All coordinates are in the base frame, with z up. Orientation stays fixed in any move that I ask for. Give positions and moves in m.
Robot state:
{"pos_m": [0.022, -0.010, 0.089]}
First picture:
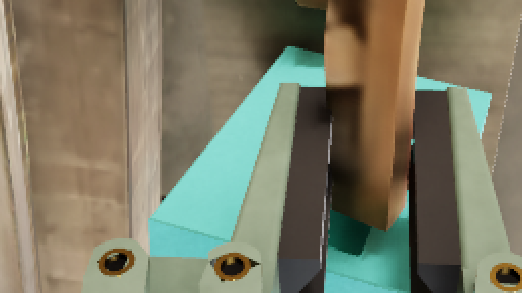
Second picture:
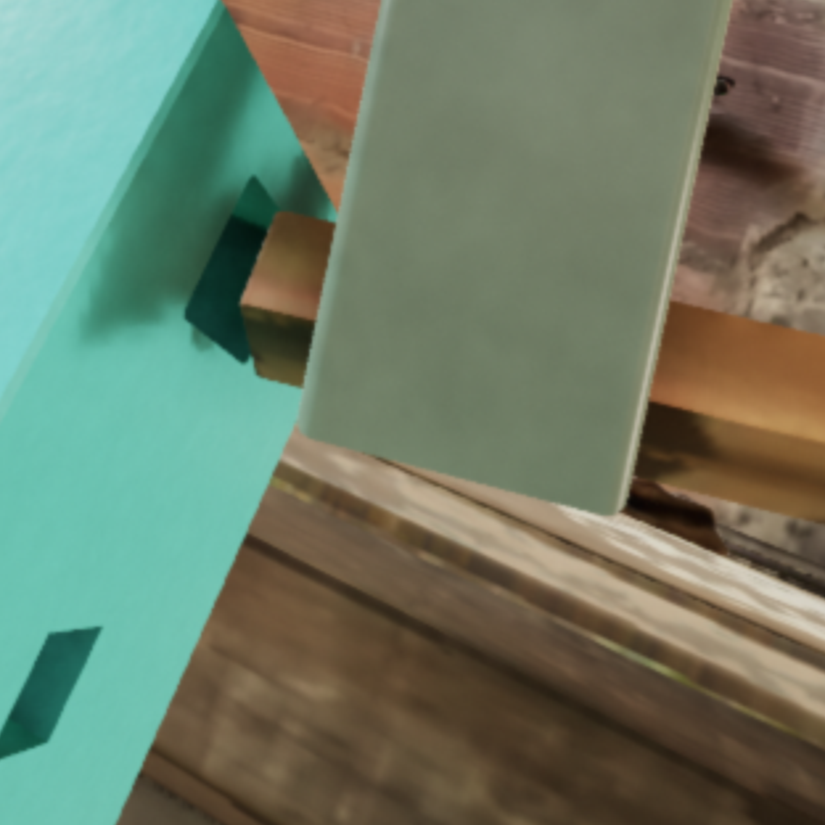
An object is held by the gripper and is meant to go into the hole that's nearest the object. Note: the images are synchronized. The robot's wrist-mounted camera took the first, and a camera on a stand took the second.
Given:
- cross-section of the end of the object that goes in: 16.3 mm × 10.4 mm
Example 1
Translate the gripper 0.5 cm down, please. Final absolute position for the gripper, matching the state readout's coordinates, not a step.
[0.022, -0.010, 0.084]
